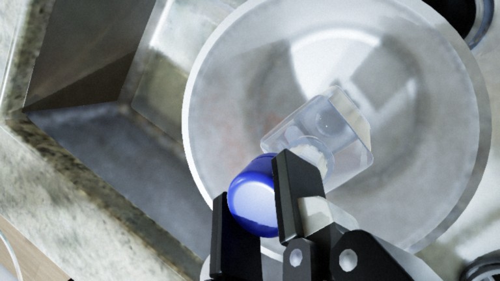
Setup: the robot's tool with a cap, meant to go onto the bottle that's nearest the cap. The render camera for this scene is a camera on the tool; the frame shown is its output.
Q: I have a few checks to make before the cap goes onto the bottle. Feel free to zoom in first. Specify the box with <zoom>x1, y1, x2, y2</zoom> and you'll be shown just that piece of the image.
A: <zoom>210, 100, 340, 230</zoom>
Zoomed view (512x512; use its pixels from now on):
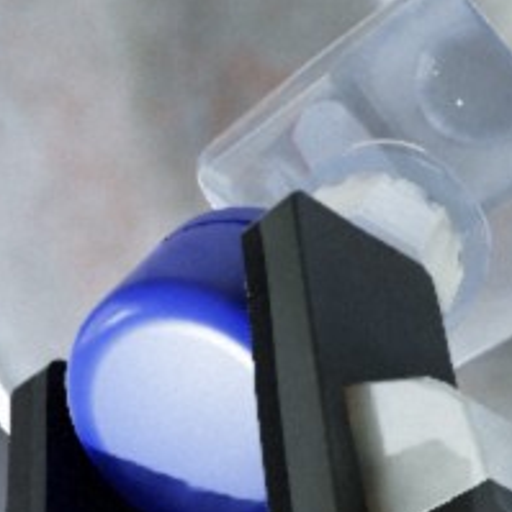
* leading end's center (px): (262, 331)
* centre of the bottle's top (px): (349, 296)
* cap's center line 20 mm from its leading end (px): (193, 416)
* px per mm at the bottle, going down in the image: 6.9
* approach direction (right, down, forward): [0.34, -0.22, 0.91]
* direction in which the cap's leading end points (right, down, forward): [0.43, -0.33, 0.84]
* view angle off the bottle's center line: 22 degrees
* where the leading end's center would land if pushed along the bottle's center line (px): (310, 266)
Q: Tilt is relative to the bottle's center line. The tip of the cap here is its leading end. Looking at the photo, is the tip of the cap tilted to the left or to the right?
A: To the right.
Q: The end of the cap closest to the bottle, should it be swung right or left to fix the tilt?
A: It should be swung left.
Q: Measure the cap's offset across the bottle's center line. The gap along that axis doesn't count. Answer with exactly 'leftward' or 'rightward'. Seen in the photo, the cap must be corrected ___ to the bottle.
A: rightward
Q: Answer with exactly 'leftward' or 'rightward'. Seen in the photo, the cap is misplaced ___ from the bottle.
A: leftward
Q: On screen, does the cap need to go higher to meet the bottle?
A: No
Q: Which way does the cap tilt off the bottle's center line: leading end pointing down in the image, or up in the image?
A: up
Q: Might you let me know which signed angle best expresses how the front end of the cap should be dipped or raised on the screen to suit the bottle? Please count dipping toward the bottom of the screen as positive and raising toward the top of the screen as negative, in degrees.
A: +7°
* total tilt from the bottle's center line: 9 degrees
